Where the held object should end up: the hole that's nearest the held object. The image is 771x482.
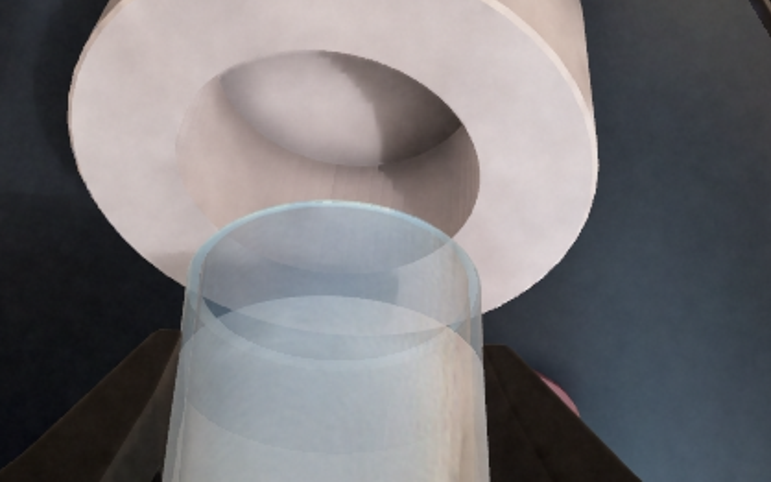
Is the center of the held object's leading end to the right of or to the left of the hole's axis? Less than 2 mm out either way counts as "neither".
right
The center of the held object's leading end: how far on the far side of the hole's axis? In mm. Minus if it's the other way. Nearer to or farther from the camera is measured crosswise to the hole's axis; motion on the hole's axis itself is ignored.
7.2
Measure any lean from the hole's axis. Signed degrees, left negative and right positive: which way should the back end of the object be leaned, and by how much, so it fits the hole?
-6°
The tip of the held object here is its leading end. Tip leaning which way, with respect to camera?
Toward the camera.
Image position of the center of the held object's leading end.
[333, 290]
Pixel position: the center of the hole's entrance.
[325, 172]
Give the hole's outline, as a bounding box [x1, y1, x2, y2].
[175, 50, 479, 273]
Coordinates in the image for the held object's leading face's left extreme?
[186, 277]
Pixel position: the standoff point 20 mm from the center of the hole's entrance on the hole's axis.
[300, 299]
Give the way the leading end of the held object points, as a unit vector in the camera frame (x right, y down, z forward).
[0.02, -0.67, 0.74]
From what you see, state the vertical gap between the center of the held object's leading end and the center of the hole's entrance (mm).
12.2 mm
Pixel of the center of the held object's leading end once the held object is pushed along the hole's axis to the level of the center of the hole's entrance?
[346, 215]
